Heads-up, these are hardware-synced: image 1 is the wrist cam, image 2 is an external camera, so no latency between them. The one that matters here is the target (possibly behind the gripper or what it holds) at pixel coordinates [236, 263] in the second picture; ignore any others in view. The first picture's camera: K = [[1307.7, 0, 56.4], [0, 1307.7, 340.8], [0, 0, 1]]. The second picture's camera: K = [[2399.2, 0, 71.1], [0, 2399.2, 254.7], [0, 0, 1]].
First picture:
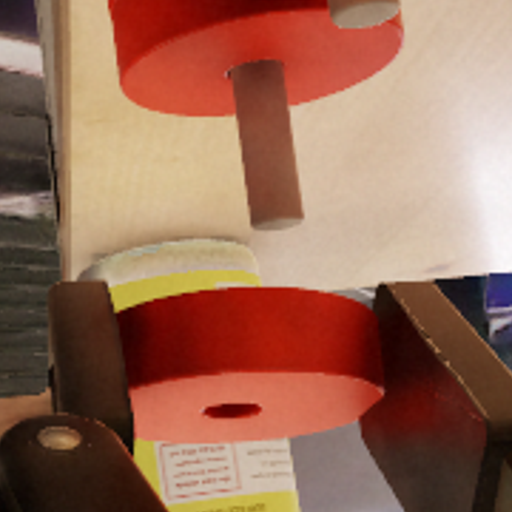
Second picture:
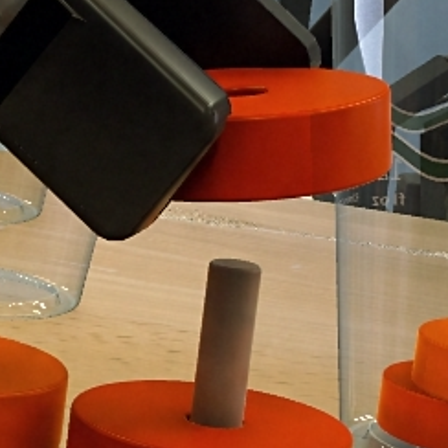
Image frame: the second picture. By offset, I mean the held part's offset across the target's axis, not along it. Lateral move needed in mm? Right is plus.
0.7 mm
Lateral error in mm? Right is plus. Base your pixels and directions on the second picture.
-0.7 mm
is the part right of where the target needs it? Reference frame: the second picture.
no
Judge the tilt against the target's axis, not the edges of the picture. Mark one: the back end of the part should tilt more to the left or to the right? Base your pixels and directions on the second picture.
right
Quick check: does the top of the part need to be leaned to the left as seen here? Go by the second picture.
No.
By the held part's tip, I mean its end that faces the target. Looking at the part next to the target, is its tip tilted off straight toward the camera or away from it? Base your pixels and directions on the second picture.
Its tip is tilted off away from the camera.
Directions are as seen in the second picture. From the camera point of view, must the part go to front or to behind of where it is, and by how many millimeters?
To behind, 7.8 mm
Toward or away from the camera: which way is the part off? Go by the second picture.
Toward the camera
